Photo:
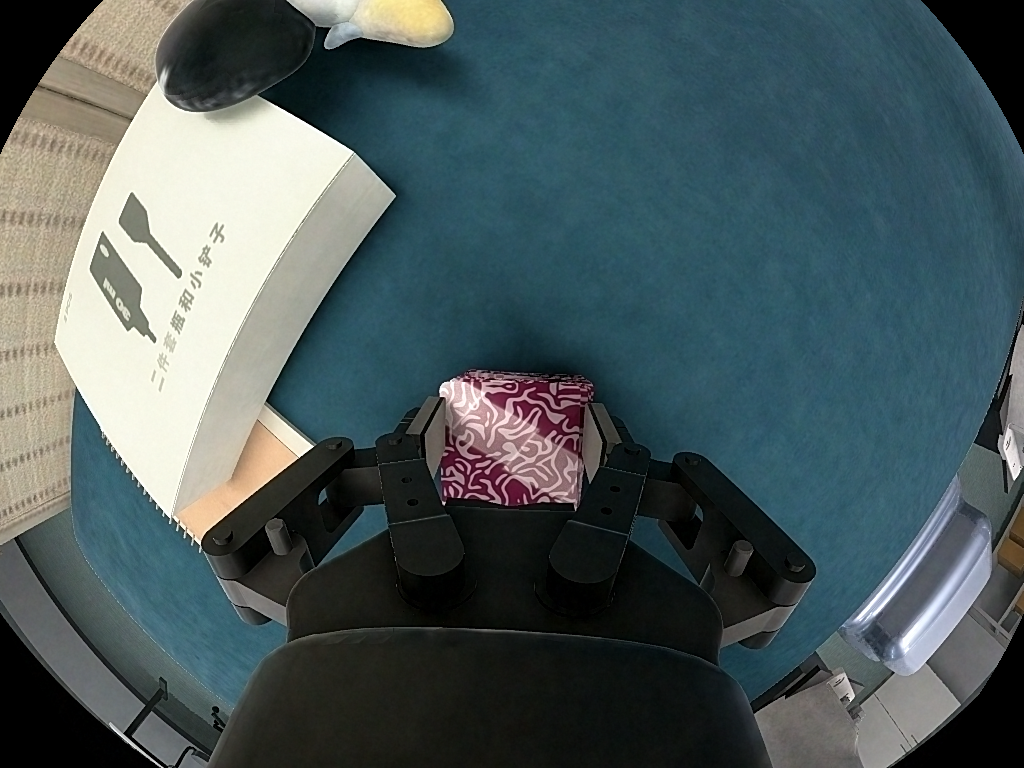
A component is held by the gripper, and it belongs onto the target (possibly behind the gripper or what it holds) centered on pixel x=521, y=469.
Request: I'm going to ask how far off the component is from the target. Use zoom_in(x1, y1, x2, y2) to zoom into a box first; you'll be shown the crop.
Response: zoom_in(430, 290, 760, 620)
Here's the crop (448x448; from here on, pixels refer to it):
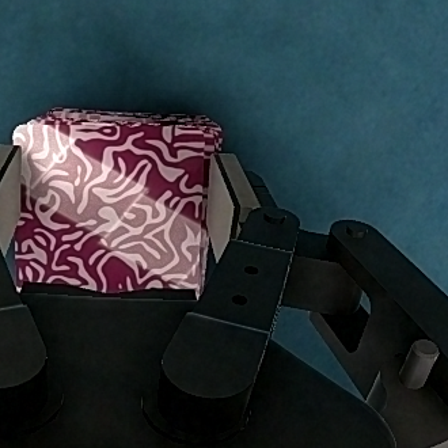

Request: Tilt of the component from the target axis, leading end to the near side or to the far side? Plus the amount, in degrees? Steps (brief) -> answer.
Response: If it were straight, the component would be seen about 26° from end-on
It's seen about 19° from end-on
Its back end leans 26 - 19 = 7° to the near side, so its leading end points to the far side
So: 7 degrees to the far side

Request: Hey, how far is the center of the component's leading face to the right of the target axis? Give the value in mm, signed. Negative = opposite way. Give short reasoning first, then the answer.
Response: Leading end at (115, 260), target at (124, 243)
Gap along the axis ≈ 14.7 mm
Pushed straight on, it lands at (116, 241)
Its miss has a component of 8.2 px left
Scale that way ≈ 2.94 px/mm
Offset = 8.2 / 2.94 = 2.8 mm
So: -2.8

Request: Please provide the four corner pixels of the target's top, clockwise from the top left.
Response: (45, 110), (224, 124), (191, 351), (38, 339)

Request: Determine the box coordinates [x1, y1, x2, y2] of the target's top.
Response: [38, 110, 224, 351]

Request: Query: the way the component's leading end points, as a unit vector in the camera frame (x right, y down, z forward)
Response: [0.02, -0.09, 1.00]

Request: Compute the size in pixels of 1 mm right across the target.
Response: 2.9

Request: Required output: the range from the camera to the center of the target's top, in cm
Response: 18.0 cm
